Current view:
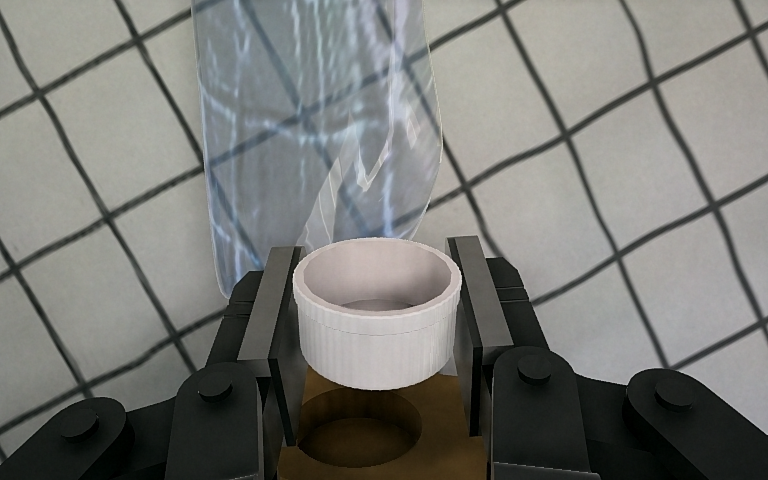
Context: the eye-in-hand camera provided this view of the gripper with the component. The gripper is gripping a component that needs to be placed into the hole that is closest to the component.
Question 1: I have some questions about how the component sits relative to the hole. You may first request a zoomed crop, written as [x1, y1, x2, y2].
[210, 150, 540, 480]
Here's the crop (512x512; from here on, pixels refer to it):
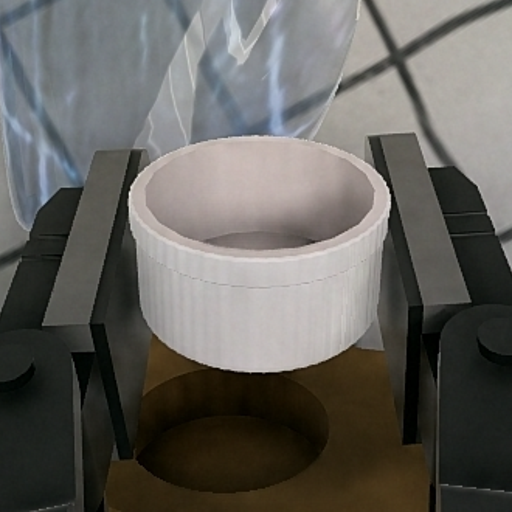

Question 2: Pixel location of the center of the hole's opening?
(228, 423)

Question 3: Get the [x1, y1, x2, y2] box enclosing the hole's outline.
[125, 366, 329, 493]

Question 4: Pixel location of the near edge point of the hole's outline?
(226, 493)

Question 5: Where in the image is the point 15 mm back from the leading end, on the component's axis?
(259, 199)

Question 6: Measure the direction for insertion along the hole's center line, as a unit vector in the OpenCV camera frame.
[-0.01, 0.95, 0.30]

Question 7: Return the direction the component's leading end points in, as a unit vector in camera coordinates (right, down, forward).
[-0.01, 0.91, 0.42]

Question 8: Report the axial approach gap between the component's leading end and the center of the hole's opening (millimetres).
29 mm

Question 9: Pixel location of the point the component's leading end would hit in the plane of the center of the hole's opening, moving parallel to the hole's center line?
(258, 486)

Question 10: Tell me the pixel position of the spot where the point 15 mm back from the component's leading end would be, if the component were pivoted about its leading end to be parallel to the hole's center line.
(260, 193)

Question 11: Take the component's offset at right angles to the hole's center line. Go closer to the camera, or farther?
Farther.

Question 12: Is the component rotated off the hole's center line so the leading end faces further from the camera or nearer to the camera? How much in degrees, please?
Further, 7 degrees

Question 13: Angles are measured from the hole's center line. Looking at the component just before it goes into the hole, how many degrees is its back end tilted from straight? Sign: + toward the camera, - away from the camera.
+7°

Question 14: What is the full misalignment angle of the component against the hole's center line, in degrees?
7 degrees
